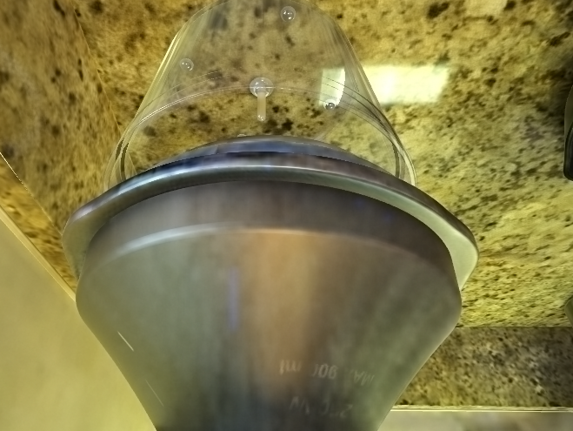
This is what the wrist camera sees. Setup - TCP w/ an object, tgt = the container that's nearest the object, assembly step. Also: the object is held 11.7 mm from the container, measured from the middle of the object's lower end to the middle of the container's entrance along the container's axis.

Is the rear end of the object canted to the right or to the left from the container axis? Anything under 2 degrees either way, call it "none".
none

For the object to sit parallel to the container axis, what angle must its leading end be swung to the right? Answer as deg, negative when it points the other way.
-1

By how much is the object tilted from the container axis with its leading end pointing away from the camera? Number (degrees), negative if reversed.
0

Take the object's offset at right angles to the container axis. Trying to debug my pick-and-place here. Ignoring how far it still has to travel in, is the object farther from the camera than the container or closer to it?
Closer

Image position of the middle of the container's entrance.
[259, 214]

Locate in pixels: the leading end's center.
[267, 228]

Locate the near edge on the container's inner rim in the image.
[258, 92]

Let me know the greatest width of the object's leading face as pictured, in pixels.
258 px

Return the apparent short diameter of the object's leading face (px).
153 px

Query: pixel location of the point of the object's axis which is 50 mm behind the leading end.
[265, 355]

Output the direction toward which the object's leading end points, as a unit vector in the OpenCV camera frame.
[0.03, -0.75, 0.66]

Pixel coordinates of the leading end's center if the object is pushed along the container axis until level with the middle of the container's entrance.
[267, 206]
